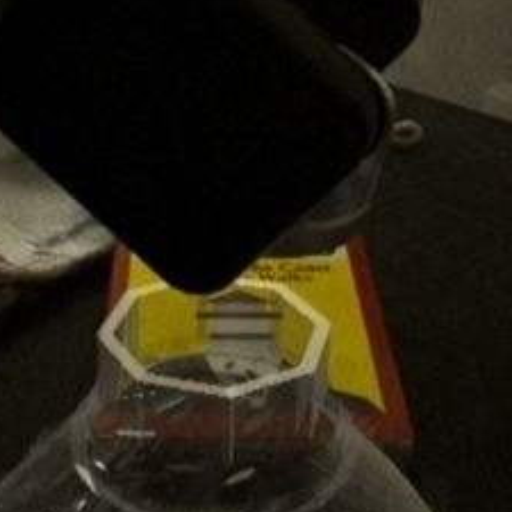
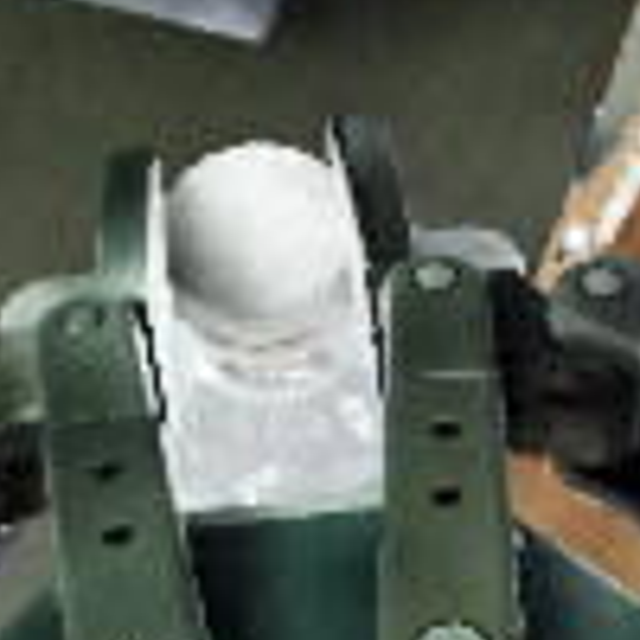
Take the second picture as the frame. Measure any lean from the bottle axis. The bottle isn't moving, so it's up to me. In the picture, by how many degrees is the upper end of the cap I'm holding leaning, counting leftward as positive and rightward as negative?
2°
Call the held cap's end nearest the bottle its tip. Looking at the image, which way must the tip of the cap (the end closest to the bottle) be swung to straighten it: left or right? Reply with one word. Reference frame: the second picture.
left
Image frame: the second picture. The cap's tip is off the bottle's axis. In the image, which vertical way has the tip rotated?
Down
